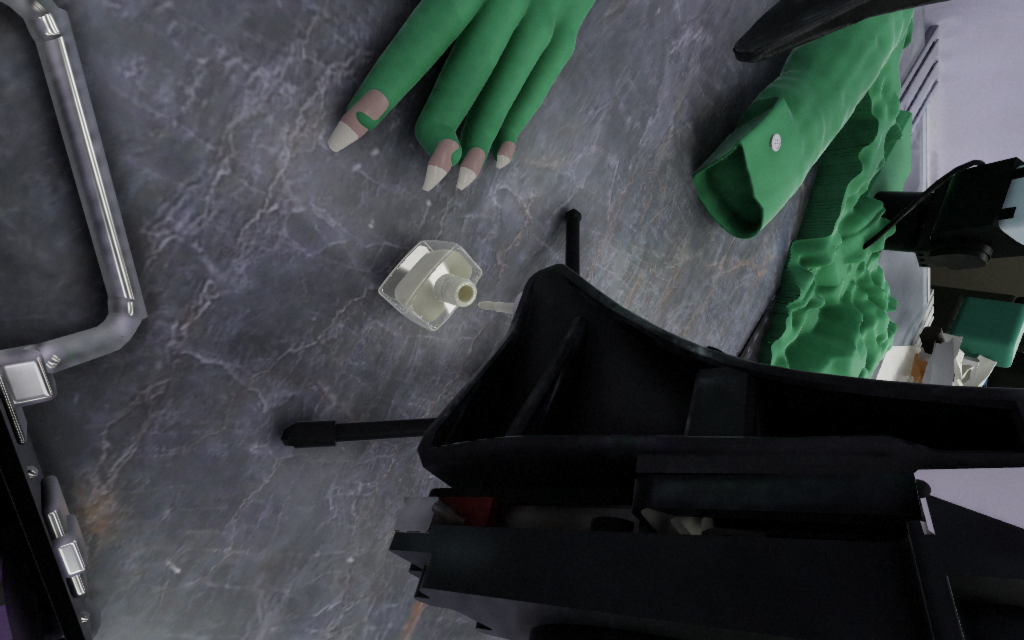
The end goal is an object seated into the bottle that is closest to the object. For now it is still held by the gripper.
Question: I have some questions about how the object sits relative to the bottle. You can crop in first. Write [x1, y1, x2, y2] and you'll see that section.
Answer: [420, 260, 520, 360]
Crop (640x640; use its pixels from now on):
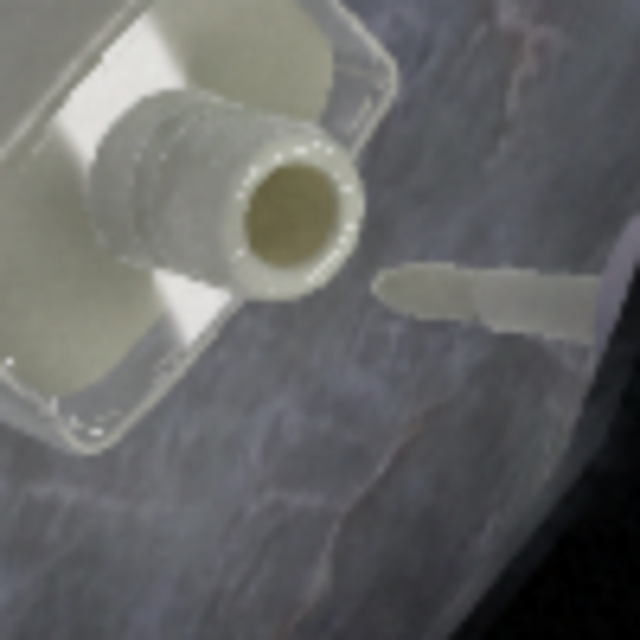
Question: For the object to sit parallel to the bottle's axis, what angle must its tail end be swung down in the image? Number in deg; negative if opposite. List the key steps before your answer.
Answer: Leading end at (388, 285)
10 mm back along its center line: (494, 298)
If it were straight, that would be at (489, 316)
The difference has a component of 18.8 px up in the image
At about 16.94 px/mm, that's 18.8 / 16.94 = 1.1 mm
Its tail end leans asin(1.1 / 10) = 6° that way, so its leading end points down in the image
Answer: 6
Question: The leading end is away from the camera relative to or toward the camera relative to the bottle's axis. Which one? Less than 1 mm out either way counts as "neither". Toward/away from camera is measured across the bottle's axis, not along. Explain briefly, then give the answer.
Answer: Leading end at (388, 285), bottle at (293, 216)
Gap along the axis ≈ 7.4 mm
Pushed straight in, it lands at (317, 263)
Its miss has a component of 36.5 px away from the camera
Scale that way ≈ 12.83 px/mm
Offset = 36.5 / 12.83 = 2.8 mm
Answer: Away
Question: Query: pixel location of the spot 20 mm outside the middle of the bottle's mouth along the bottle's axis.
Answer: (492, 274)
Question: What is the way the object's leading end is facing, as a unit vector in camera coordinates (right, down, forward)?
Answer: [-0.67, -0.10, 0.73]
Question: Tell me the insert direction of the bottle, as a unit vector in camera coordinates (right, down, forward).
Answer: [-0.64, -0.21, 0.74]
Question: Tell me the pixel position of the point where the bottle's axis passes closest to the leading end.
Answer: (363, 237)
